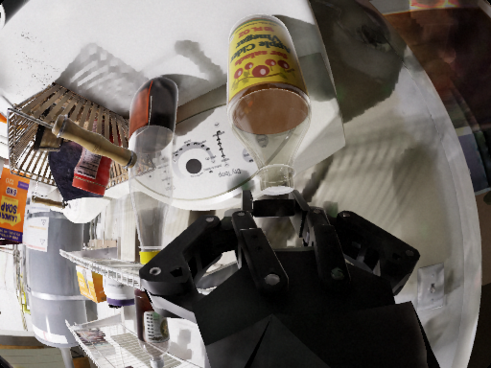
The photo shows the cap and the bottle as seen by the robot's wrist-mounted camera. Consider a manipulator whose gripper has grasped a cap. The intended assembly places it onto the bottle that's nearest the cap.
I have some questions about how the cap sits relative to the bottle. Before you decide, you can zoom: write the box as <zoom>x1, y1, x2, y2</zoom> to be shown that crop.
<zoom>220, 140, 320, 240</zoom>
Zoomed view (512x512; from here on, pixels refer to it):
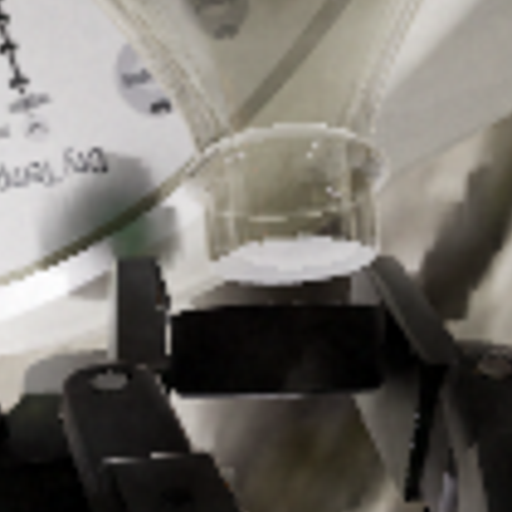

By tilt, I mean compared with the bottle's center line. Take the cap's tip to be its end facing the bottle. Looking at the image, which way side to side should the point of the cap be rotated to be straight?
Left

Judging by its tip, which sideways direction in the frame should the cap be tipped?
Left

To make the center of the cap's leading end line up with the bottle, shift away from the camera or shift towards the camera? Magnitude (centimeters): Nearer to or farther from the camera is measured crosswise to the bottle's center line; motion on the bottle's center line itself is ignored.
Can't tell exactly from this view: somewhere between 1.1 cm towards and 0.0 cm. A closer look or another angle would help.

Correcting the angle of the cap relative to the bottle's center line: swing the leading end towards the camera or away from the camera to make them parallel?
away

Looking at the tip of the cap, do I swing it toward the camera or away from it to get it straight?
Away

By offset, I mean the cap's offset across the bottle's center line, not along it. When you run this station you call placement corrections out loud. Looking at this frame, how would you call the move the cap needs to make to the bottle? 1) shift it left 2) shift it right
2

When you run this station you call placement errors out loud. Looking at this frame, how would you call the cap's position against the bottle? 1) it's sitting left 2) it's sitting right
1

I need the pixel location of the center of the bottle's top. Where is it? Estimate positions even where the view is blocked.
[293, 262]

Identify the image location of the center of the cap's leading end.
[275, 312]

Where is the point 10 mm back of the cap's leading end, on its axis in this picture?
[277, 383]

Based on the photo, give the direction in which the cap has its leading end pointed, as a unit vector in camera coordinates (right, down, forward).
[-0.02, -0.99, 0.17]

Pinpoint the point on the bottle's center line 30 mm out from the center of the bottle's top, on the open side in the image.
[310, 481]

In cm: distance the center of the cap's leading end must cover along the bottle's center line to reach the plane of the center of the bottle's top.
0.6 cm

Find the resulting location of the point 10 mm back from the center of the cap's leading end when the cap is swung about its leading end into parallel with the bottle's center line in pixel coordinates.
[280, 383]

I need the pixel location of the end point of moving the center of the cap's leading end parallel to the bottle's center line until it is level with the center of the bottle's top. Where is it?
[272, 272]
